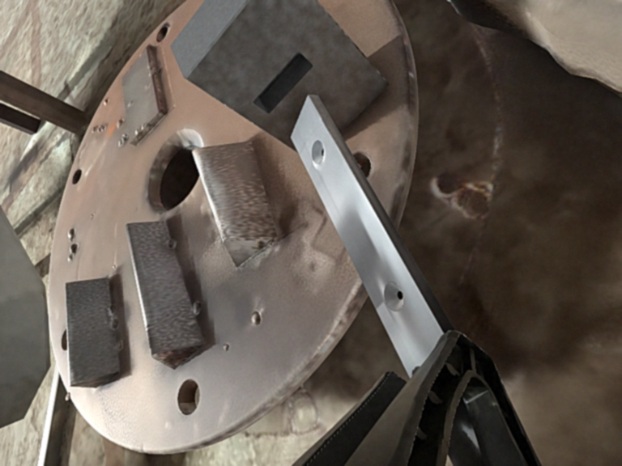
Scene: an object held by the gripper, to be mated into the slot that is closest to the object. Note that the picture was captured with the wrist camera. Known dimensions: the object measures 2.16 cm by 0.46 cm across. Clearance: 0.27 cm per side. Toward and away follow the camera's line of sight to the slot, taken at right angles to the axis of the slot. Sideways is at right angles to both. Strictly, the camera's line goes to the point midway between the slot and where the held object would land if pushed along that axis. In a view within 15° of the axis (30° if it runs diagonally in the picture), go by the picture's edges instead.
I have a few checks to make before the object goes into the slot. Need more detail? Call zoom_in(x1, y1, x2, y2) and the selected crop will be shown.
zoom_in(150, 0, 410, 260)
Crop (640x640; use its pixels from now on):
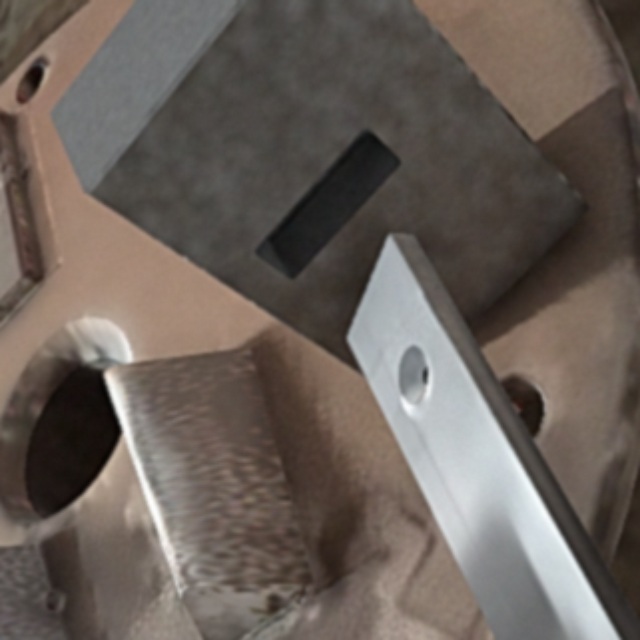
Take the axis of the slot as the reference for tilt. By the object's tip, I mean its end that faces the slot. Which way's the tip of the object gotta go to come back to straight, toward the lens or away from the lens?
Away
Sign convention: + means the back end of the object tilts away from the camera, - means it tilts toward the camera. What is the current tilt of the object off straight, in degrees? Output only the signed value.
+3
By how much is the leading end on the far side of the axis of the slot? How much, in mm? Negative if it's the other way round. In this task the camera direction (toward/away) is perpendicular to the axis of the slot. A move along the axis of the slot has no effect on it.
9.1
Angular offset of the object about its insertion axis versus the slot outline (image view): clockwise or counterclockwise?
counterclockwise
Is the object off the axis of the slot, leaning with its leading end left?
no
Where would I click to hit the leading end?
[378, 287]
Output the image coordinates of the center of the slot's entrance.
[327, 207]
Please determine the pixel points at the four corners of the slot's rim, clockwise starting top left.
[365, 126], [403, 161], [292, 281], [252, 252]
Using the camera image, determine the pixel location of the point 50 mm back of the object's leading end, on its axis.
[502, 518]
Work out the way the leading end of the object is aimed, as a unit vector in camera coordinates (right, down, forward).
[-0.36, -0.78, 0.51]
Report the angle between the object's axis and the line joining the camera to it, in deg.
46°
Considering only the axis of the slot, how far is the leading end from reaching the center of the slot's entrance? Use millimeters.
12.4 mm
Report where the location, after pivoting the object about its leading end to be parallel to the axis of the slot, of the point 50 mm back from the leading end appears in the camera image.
[518, 496]
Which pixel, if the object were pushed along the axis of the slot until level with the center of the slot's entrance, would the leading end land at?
[350, 245]
